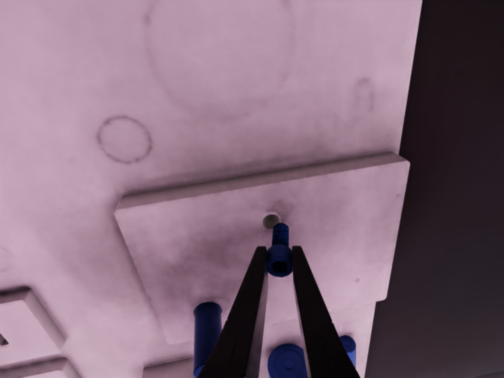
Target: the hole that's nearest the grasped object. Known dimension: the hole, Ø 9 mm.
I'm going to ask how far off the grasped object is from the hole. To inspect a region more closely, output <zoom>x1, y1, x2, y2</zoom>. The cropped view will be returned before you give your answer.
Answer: <zoom>220, 190, 320, 290</zoom>
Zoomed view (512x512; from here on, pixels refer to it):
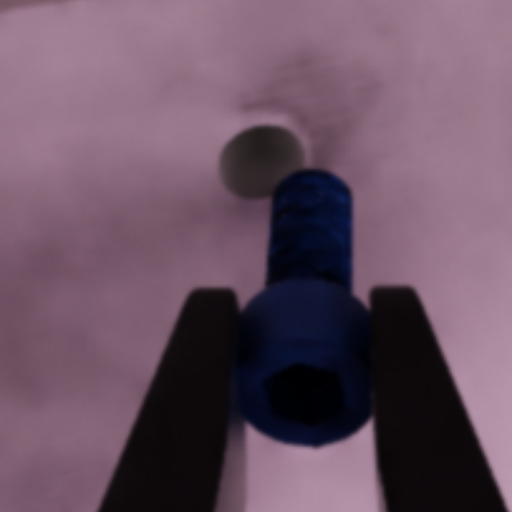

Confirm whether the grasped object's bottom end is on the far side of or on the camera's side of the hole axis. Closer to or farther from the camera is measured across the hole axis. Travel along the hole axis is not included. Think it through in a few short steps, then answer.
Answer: Leading end at [312, 198], hole at [261, 162]
Gap along the axis ≈ 3.6 mm
Pushed straight in, it lands at [303, 178]
Its miss has a component of 29.3 px away from the camera
Scale that way ≈ 7.71 px/mm
Offset = 29.3 / 7.71 = 3.8 mm
Answer: Far side

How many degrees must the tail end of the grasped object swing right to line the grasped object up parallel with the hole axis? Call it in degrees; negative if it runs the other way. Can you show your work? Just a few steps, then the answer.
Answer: Leading end at [312, 198]
20 mm back along its center line: [306, 331]
If it were straight, that would be at [365, 328]
The difference has a component of 55.3 px left
At about 11.05 px/mm, that's 55.3 / 11.05 = 5.0 mm
Its tail end leans asin(5.0 / 20) = 14° that way, so its leading end points right
Answer: 14

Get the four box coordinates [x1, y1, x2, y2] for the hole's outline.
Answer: [219, 126, 304, 198]

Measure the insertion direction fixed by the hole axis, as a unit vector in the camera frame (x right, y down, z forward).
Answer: [-0.15, -0.47, 0.87]

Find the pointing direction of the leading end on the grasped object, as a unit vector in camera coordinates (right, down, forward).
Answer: [0.11, -0.48, 0.87]
